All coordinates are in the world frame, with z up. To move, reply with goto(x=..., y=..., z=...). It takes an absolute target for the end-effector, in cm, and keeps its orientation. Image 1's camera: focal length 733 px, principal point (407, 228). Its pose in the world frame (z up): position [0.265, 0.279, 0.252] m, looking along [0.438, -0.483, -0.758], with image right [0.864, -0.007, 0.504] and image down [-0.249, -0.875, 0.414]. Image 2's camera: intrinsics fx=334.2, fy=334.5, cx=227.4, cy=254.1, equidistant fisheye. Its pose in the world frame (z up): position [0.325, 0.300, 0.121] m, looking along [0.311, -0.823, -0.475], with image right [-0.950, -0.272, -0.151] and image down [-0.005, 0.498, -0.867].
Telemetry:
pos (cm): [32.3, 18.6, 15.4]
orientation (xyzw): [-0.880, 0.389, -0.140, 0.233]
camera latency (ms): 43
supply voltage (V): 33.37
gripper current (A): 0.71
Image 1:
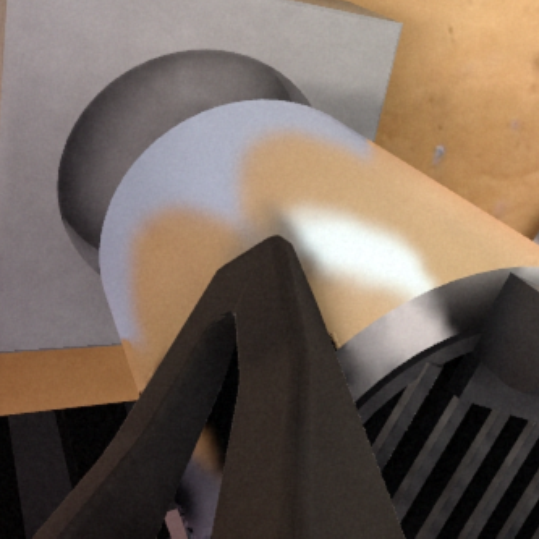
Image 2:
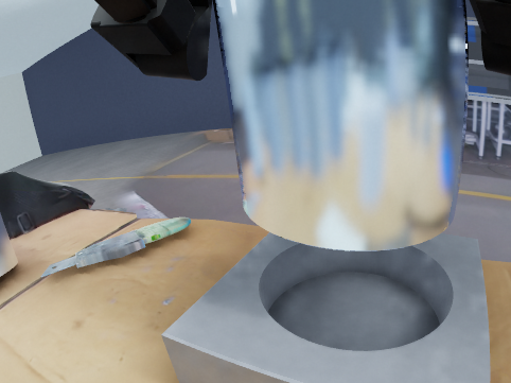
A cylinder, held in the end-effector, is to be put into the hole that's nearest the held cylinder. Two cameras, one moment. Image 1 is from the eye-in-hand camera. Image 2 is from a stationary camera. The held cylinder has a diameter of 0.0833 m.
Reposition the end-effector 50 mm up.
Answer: goto(x=32.3, y=18.6, z=20.4)
